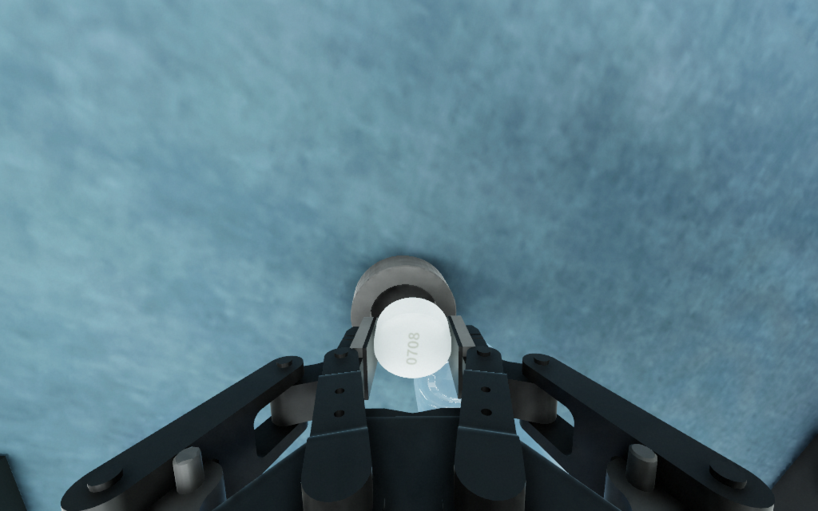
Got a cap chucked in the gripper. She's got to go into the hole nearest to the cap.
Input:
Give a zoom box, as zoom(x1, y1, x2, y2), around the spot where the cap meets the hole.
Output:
zoom(300, 230, 450, 380)
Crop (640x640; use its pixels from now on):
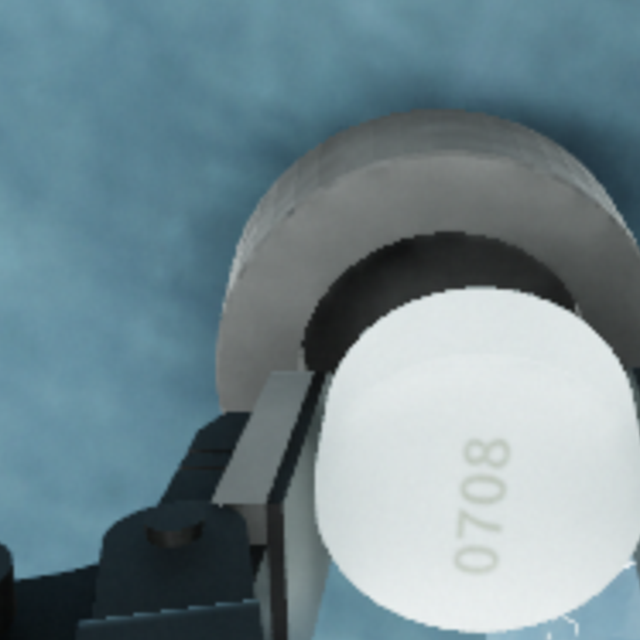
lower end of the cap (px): x=479, y=416
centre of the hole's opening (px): x=445, y=368
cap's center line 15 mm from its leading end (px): x=481, y=498
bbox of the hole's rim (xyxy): [299, 232, 589, 495]
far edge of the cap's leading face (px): x=502, y=536
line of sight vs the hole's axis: 27°
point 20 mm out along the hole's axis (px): x=458, y=450
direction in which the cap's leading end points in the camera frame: [0.00, -0.37, 0.93]
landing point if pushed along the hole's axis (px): x=469, y=365

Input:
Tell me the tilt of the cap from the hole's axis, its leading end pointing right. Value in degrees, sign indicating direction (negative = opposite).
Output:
6

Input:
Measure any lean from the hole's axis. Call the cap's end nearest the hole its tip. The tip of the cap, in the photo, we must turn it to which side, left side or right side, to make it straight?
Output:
left

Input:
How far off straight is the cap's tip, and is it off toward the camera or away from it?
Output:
5°, toward the camera

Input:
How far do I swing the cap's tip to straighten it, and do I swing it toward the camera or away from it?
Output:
5°, away from the camera

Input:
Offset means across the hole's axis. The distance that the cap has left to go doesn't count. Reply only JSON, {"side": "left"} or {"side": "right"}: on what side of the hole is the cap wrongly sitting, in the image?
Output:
{"side": "right"}

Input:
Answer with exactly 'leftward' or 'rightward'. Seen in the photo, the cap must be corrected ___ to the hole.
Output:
leftward
